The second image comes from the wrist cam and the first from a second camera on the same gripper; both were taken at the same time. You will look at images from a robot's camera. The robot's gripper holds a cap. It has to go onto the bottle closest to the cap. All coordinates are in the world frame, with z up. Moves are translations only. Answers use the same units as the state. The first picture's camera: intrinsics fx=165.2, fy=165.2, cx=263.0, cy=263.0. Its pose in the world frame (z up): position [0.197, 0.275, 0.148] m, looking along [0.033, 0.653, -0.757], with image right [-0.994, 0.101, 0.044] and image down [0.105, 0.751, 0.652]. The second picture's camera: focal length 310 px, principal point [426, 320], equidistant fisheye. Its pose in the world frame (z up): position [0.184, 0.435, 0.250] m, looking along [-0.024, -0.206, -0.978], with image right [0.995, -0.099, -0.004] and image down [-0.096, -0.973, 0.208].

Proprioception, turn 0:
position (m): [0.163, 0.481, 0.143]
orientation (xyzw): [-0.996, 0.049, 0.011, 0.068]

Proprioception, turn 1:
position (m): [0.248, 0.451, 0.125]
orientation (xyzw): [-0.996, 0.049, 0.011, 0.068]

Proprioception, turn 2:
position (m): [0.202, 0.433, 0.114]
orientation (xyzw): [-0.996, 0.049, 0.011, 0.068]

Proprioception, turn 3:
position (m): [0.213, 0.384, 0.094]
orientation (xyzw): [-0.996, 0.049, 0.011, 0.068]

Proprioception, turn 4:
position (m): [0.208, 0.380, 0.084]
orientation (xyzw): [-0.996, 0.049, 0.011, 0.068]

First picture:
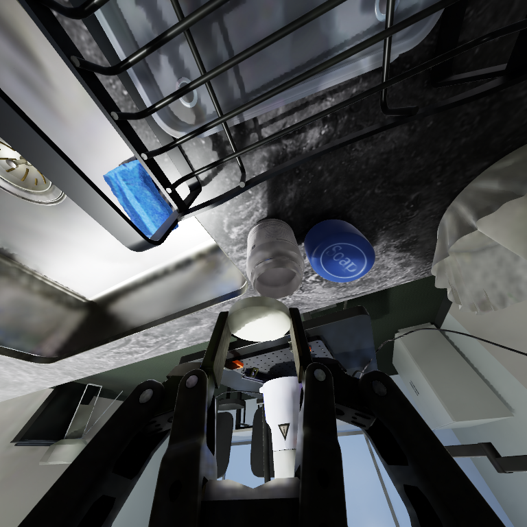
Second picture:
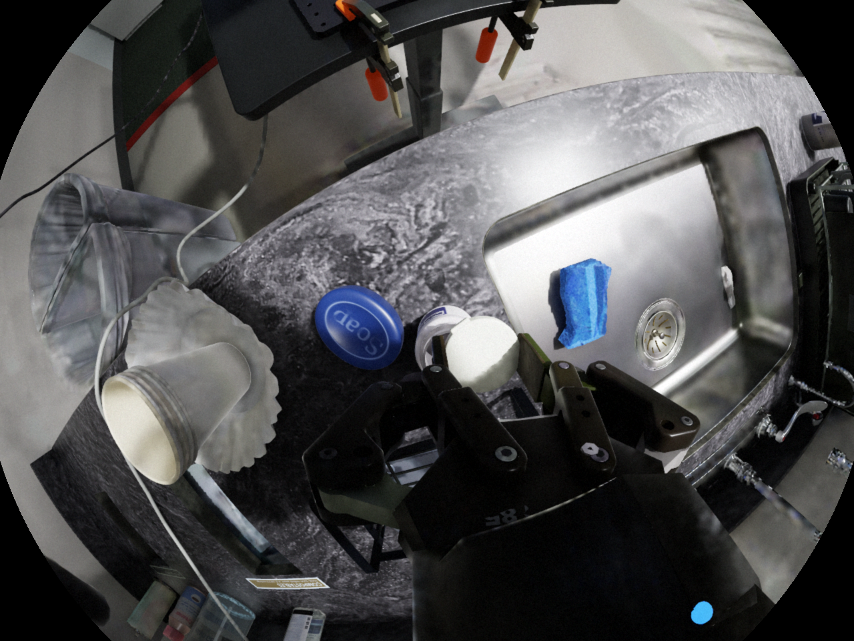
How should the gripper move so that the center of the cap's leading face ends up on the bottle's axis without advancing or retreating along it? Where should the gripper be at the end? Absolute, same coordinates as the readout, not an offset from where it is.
[0.192, 0.371, 0.084]
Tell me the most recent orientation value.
[-0.996, 0.049, 0.011, 0.068]
